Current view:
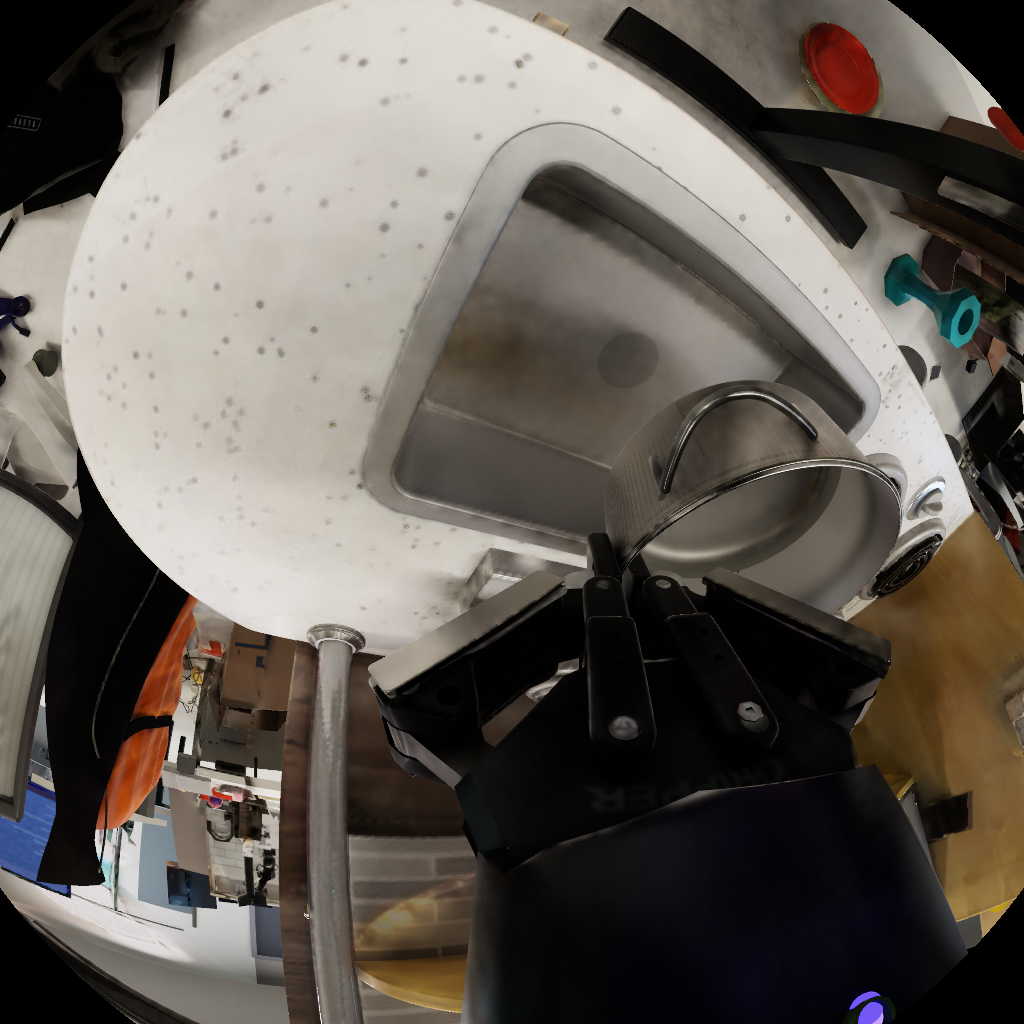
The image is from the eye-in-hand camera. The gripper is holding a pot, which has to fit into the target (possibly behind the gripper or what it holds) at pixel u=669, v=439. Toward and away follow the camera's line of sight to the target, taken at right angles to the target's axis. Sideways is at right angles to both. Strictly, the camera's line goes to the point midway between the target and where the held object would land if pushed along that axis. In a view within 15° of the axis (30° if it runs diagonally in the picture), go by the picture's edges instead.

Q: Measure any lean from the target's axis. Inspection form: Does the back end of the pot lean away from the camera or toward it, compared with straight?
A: The back end leans 5° toward the camera.

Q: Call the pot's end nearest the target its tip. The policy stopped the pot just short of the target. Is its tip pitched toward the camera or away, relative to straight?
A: Its tip is pitched away from the camera.

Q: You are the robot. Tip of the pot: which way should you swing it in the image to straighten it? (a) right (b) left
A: b

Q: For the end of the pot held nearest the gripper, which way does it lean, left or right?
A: left

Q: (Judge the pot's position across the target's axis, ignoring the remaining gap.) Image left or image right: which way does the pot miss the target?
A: Image right

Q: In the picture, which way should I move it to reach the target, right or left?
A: left

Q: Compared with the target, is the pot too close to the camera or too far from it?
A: Too far
